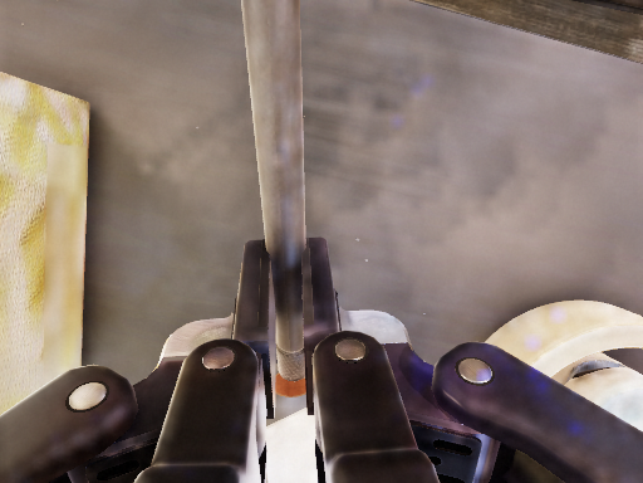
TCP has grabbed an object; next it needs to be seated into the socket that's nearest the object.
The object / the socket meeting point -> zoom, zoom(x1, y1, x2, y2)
zoom(240, 280, 420, 460)
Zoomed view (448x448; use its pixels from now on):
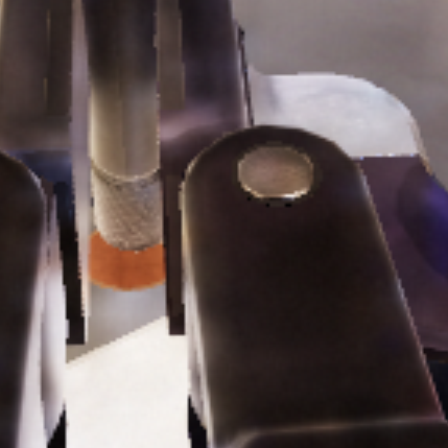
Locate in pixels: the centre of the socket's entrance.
(133, 254)
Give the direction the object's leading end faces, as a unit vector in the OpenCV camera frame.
[-0.01, 0.74, 0.67]
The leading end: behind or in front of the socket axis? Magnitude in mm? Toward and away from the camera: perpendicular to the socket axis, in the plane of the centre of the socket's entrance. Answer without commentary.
in front, 0.3 mm
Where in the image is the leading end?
(134, 223)
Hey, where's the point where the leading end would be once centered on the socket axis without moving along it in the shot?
(130, 222)
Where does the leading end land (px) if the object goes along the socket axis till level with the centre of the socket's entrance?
(136, 255)
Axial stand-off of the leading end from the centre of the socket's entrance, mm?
4.6 mm
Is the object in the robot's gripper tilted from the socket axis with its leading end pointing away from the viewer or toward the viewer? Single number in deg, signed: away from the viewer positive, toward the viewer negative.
22
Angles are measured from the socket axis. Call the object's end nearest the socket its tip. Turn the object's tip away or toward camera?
toward
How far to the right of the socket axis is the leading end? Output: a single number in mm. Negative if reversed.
0.4
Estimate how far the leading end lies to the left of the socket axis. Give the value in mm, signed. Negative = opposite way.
-0.4
